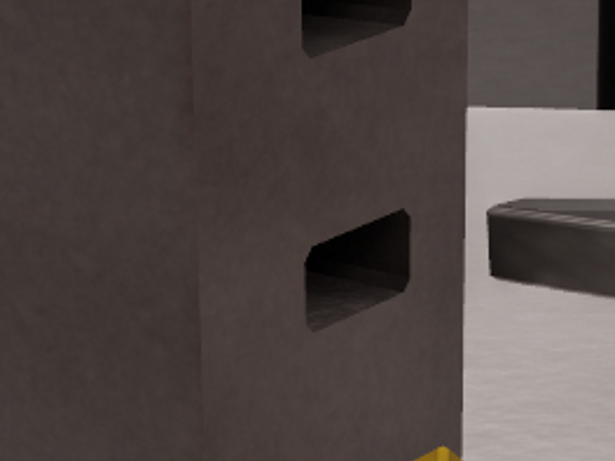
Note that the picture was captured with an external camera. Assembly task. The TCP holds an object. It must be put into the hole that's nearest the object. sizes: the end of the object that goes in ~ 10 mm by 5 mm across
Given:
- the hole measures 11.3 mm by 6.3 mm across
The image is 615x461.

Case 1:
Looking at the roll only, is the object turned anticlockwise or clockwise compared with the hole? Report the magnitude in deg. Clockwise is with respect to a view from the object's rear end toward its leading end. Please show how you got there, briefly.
Across its leading end, its midline runs from [499, 200] to [503, 275]
Matched to the hole, that would run from [496, 201] to [505, 274]
So it's rolled about 6° clockwise
So: Clockwise, 6°

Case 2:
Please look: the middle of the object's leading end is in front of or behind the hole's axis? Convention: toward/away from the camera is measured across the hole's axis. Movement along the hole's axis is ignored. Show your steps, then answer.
Leading end at [501, 238], hole at [358, 270]
Gap along the axis ≈ 8.2 mm
Pushed straight in, it lands at [389, 216]
Its miss has a component of 16.3 px away from the viewer
Scale that way ≈ 8.67 px/mm
Offset = 16.3 / 8.67 = 1.9 mm
So: Behind

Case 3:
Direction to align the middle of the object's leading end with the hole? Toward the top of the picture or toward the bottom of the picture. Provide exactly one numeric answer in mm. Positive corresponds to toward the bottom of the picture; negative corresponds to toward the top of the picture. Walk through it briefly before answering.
Leading end at [501, 238], hole at [358, 270]
Gap along the axis ≈ 8.2 mm
Pushed straight in, it lands at [389, 216]
Its miss has a component of 59.3 px toward the top of the picture
Scale that way ≈ 14.56 px/mm
Offset = 59.3 / 14.56 = 4.1 mm
So: 4.1

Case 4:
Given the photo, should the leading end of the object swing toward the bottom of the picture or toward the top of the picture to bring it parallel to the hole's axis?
Up

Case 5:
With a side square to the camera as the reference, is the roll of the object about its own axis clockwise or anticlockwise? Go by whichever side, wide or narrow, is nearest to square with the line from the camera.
Anticlockwise

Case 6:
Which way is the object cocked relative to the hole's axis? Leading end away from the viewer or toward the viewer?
Away

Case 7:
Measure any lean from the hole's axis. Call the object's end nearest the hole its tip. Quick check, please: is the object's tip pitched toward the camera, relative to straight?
No
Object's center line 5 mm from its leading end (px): [571, 243]
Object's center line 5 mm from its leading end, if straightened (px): [574, 253]
